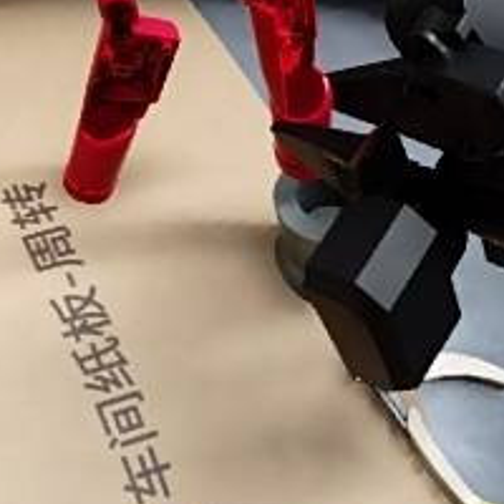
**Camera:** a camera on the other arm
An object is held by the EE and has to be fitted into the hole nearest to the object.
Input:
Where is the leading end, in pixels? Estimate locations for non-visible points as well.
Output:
[303, 158]
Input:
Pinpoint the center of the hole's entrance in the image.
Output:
[326, 195]
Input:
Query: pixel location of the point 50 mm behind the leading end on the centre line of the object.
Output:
[299, 90]
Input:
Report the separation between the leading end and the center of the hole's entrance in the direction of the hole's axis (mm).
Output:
14.3 mm
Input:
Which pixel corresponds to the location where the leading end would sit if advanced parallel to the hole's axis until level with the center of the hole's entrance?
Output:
[307, 177]
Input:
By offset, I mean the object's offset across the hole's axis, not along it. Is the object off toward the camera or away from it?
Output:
away
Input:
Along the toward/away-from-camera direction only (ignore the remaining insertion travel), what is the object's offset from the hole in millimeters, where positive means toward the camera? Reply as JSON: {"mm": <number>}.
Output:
{"mm": -11.7}
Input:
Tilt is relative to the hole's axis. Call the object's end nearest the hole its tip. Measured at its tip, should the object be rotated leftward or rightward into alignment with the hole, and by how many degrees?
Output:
Rightward, 5°
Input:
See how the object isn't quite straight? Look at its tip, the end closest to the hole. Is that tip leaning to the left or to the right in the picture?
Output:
Left
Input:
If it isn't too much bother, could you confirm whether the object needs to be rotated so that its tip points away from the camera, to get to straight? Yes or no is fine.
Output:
No
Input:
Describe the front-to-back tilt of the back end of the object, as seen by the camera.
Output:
Leaning toward the camera
